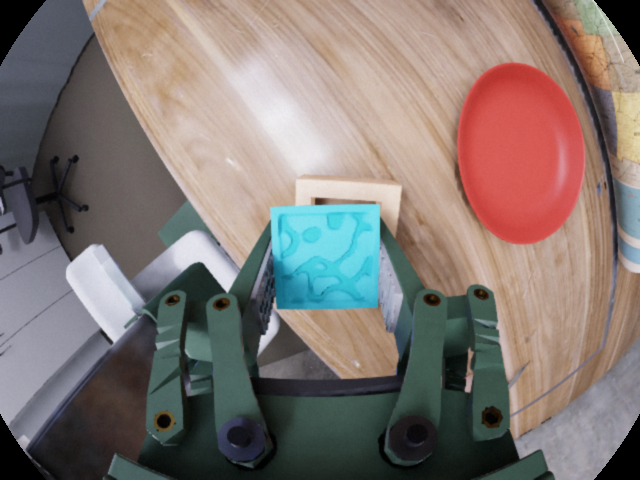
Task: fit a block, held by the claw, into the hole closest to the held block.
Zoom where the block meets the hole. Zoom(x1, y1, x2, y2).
zoom(270, 110, 480, 320)
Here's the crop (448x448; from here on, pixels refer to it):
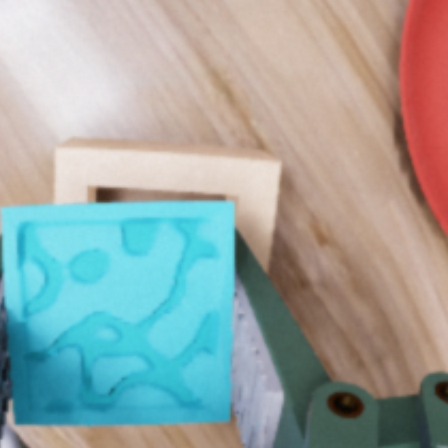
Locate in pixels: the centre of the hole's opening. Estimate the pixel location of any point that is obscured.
(158, 262)
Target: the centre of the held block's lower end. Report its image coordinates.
(119, 283)
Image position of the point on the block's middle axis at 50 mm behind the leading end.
(120, 319)
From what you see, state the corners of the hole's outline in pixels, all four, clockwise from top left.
(87, 185), (238, 195), (222, 333), (83, 323)
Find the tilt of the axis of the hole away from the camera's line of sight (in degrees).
18°
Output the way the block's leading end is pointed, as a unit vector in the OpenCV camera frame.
[0.02, -0.14, 0.99]
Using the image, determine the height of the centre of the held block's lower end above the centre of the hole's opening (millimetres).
28.0 mm
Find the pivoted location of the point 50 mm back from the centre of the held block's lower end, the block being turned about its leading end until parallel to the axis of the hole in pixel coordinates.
(104, 362)
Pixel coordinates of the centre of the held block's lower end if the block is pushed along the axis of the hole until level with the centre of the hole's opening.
(124, 255)
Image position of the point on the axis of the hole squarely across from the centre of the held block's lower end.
(158, 291)
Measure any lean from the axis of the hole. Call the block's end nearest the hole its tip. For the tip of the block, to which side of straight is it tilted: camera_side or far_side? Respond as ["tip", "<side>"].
["tip", "far_side"]
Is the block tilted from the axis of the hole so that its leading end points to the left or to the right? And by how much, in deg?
left, 3°
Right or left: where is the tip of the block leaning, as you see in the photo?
left
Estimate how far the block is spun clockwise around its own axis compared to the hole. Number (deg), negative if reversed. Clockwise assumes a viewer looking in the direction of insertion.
-4
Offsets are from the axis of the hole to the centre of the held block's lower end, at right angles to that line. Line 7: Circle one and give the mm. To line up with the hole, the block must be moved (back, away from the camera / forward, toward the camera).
Back, away from the camera, 1.3 mm
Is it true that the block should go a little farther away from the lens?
Yes
